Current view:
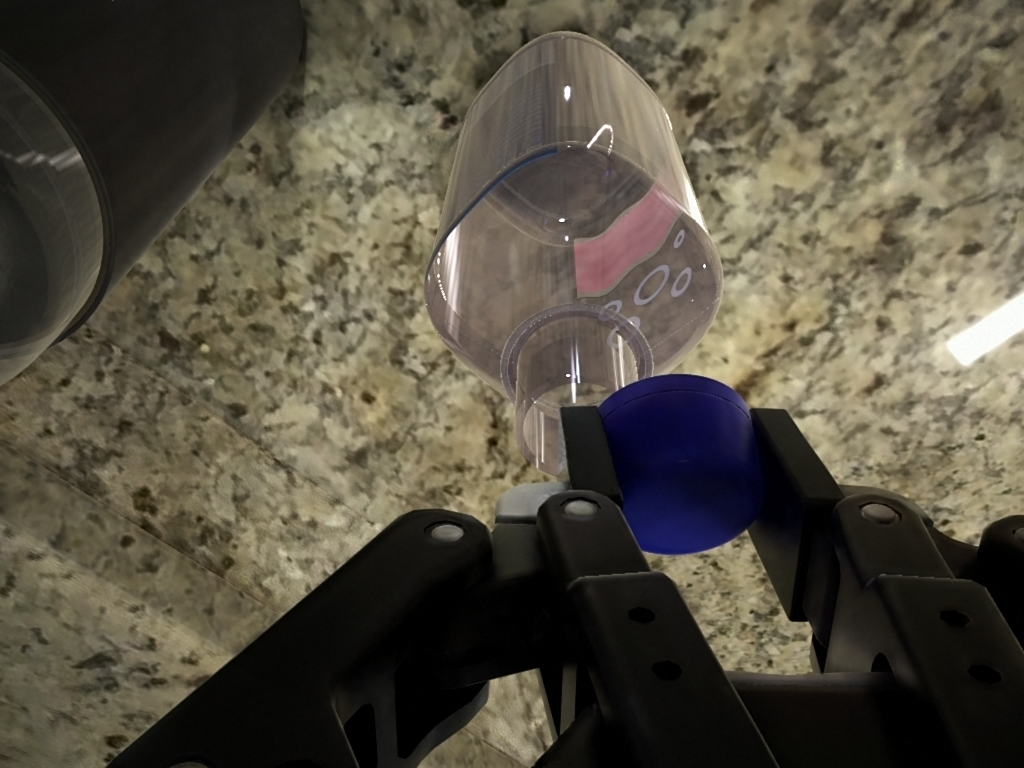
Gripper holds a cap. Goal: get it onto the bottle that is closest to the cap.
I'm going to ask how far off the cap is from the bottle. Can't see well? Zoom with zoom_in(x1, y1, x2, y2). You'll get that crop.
zoom_in(440, 240, 890, 690)
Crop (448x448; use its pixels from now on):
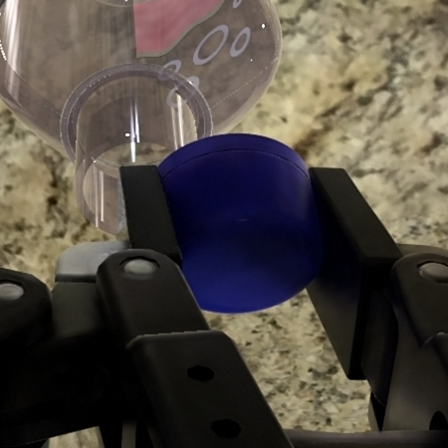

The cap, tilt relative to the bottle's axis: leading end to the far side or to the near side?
near side

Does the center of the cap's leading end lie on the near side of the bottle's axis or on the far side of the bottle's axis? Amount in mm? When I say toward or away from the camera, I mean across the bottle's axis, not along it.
near side, 1.0 mm

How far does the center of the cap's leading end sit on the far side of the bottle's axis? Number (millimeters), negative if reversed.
-1.0
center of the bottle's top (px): (138, 188)
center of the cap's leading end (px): (227, 187)
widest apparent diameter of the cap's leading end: 162 px
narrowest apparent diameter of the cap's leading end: 103 px
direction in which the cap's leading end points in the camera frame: [0.00, -0.72, 0.69]
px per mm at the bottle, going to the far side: 4.2
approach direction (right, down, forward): [0.03, -0.55, 0.83]
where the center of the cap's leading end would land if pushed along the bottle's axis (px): (225, 174)
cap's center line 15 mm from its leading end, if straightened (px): (237, 239)
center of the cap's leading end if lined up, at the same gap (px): (139, 201)
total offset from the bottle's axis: 16.7 mm
